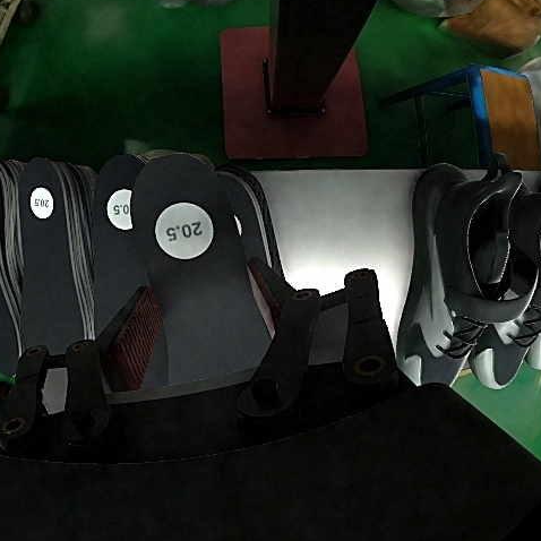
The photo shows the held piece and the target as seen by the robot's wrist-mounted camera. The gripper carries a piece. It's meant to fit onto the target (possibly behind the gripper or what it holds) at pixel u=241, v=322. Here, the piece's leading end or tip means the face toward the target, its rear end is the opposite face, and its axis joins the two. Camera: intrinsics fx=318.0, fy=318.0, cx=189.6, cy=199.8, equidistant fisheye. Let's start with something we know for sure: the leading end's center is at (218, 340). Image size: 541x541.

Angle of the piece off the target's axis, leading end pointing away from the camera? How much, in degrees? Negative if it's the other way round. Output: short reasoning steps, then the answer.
Leading end at (218, 340)
10 mm back along its center line: (219, 350)
If it were straight, that would be at (216, 347)
The difference has a component of 2.2 px further from the camera
At about 1.49 px/mm, that's 2.2 / 1.49 = 1.5 mm
Its rear end leans asin(1.5 / 10) = 9° that way, so its leading end points nearer to the camera
Answer: -9
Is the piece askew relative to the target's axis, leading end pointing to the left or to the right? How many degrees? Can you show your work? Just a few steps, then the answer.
Leading end at (218, 340)
10 mm back along its center line: (219, 350)
If it were straight, that would be at (216, 347)
The difference has a component of 4.1 px to the right
At about 1.72 px/mm, that's 4.1 / 1.72 = 2.4 mm
Its rear end leans asin(2.4 / 10) = 14° that way, so its leading end points to the left
Answer: Left, 14°
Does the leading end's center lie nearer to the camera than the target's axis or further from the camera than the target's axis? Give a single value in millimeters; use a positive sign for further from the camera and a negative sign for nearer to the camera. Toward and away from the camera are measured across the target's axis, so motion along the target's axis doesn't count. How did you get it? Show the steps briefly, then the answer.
Leading end at (218, 340), target at (241, 322)
Gap along the axis ≈ 48.8 mm
Pushed straight on, it lands at (227, 313)
Its miss has a component of 5.9 px nearer to the camera
Scale that way ≈ 1.22 px/mm
Offset = 5.9 / 1.22 = 4.8 mm
Answer: -4.8
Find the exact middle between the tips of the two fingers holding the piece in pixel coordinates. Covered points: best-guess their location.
(203, 291)
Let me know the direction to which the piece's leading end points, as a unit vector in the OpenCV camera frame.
[0.01, -0.18, 0.98]
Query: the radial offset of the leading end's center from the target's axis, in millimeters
13.1 mm
